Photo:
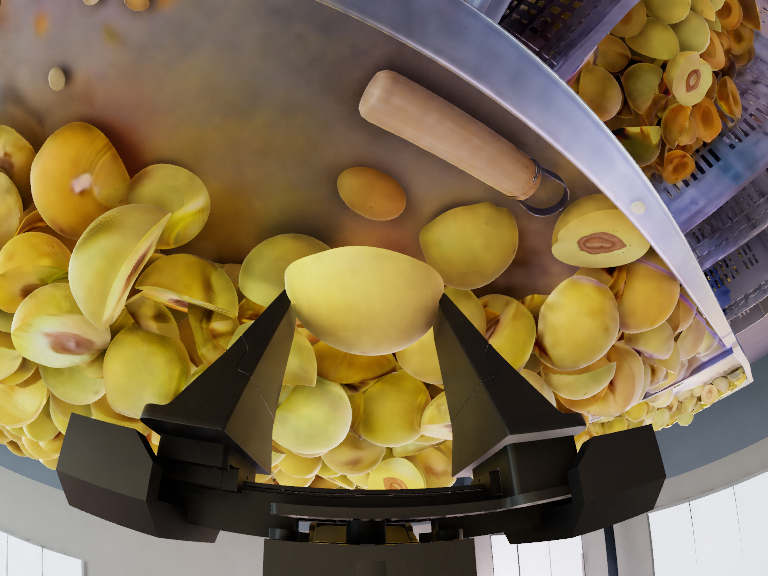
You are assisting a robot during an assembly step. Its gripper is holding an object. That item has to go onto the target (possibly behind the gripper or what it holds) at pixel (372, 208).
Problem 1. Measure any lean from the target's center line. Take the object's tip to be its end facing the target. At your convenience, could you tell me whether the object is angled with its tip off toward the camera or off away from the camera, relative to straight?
Toward
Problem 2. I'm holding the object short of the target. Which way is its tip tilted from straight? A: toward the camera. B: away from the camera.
A
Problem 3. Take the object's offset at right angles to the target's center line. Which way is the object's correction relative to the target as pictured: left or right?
Right
